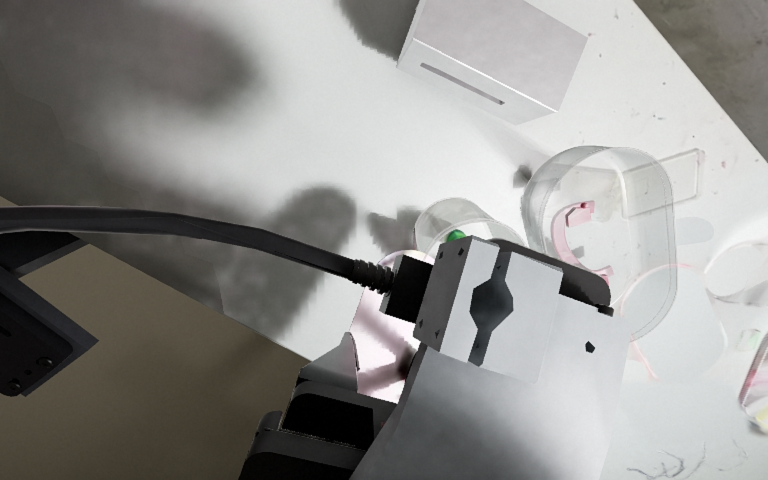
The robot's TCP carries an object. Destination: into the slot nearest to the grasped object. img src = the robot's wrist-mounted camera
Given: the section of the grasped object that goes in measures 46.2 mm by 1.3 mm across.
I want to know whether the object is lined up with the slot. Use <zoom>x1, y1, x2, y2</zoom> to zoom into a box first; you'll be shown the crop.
<zoom>200, 0, 670, 470</zoom>
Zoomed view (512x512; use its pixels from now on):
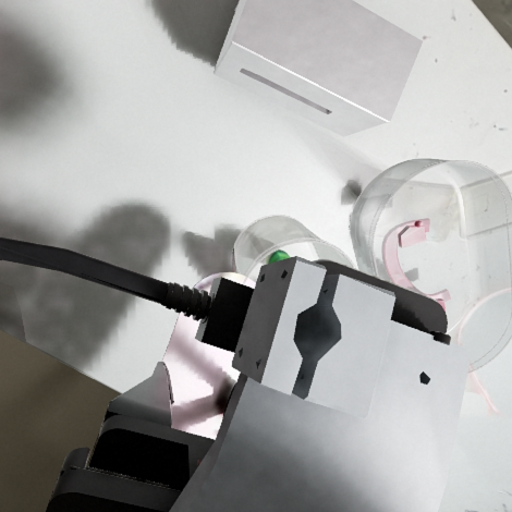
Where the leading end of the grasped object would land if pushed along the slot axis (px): (307, 103)
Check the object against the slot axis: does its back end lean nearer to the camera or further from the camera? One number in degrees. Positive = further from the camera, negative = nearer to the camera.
-1
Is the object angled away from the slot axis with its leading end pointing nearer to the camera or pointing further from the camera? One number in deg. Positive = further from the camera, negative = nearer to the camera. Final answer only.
1
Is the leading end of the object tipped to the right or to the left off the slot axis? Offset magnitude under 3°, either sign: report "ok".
ok
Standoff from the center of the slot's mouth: 93.2 mm
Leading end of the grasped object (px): (241, 274)
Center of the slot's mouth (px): (287, 91)
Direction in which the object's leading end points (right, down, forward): [0.34, -0.94, -0.07]
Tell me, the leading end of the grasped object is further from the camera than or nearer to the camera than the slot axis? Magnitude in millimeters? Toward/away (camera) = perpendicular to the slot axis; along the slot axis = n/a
5.1 mm further
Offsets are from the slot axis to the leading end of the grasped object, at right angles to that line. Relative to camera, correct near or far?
Near
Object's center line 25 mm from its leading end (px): (224, 318)
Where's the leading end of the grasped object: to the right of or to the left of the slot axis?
Right
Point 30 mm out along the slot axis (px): (265, 149)
